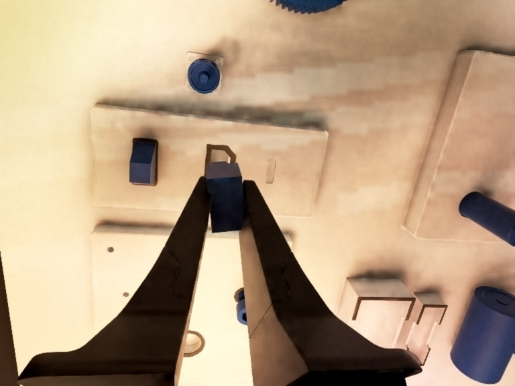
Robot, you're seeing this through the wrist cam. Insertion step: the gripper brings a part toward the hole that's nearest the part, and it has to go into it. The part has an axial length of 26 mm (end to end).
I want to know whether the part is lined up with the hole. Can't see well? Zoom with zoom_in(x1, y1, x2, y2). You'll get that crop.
zoom_in(170, 110, 280, 220)
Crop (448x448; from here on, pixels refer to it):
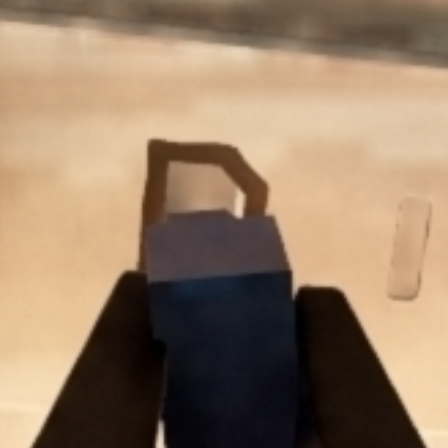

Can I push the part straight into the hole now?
Not yet. Shift the part 0.6 cm away from the camera. Then guide it straight in.
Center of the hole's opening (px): x=201, y=235
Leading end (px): x=213, y=286
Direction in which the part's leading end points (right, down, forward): [-0.14, -0.37, 0.92]
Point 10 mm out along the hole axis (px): x=205, y=260
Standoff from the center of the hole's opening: 3.4 cm
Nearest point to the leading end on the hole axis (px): x=217, y=335
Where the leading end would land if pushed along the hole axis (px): x=198, y=193
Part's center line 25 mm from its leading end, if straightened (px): x=229, y=383
